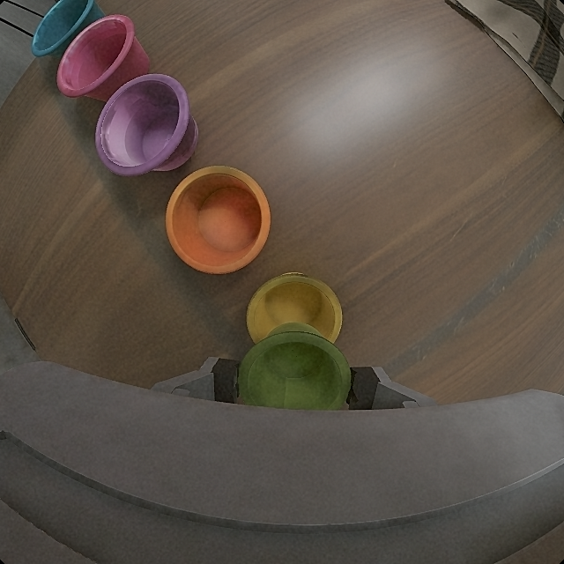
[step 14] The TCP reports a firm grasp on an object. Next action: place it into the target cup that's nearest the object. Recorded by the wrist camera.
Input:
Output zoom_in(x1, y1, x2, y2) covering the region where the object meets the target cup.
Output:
zoom_in(200, 240, 410, 450)
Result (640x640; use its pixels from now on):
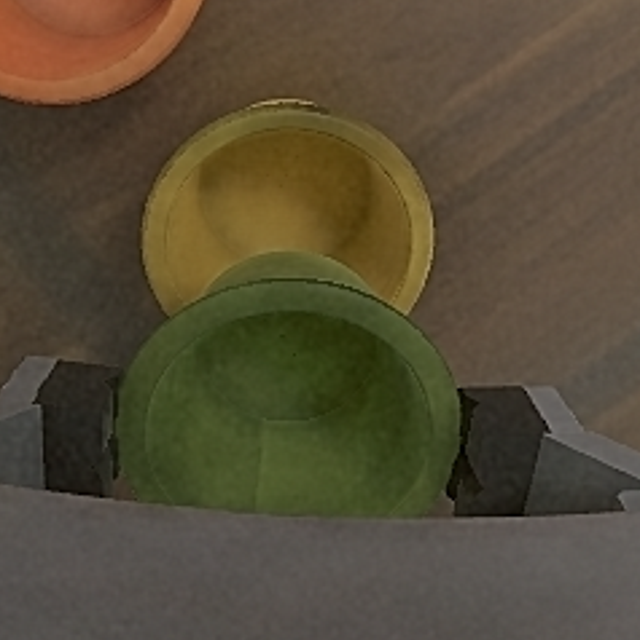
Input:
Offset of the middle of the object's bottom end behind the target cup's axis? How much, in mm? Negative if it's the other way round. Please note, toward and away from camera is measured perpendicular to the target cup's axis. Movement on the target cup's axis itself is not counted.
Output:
14.7
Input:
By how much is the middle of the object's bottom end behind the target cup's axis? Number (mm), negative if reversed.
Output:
14.7
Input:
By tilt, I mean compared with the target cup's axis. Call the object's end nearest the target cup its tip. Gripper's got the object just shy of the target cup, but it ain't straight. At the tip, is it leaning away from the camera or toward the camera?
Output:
Away
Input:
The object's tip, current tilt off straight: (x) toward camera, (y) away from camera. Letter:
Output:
y
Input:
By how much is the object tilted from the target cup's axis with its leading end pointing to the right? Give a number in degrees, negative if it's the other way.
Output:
1
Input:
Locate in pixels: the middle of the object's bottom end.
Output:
(288, 342)
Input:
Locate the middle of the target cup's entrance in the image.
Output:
(288, 250)
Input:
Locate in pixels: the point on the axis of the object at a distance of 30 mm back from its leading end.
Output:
(288, 419)
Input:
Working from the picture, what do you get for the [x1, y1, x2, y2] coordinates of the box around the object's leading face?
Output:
[189, 248, 387, 427]
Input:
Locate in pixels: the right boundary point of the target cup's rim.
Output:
(412, 244)
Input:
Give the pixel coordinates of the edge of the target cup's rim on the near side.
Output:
(283, 129)
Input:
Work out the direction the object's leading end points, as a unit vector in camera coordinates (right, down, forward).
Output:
[0.04, -0.15, 0.99]
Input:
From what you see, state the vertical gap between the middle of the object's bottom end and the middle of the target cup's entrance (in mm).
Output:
9.3 mm
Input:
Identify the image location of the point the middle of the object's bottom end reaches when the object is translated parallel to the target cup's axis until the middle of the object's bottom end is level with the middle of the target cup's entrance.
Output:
(287, 319)
